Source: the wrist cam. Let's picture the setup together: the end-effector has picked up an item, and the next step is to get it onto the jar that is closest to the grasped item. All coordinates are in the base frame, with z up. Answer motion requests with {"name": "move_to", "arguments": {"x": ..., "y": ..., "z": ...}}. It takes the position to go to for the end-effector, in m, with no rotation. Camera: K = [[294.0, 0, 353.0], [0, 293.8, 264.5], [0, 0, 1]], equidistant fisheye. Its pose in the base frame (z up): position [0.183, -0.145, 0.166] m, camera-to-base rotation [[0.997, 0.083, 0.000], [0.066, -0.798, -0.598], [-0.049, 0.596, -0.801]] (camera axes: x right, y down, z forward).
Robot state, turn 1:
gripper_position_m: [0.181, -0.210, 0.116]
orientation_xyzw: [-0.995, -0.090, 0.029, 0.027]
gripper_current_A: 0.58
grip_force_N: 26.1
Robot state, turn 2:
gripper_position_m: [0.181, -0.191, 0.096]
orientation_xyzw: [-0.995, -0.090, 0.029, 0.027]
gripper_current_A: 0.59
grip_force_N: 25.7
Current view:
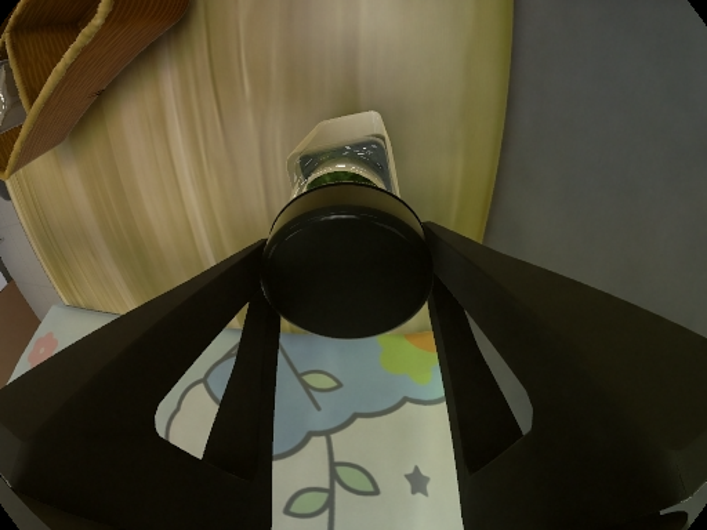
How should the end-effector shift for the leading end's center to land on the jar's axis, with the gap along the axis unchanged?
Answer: {"name": "move_to", "arguments": {"x": 0.177, "y": -0.191, "z": 0.096}}
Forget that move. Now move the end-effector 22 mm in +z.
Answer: {"name": "move_to", "arguments": {"x": 0.181, "y": -0.191, "z": 0.118}}
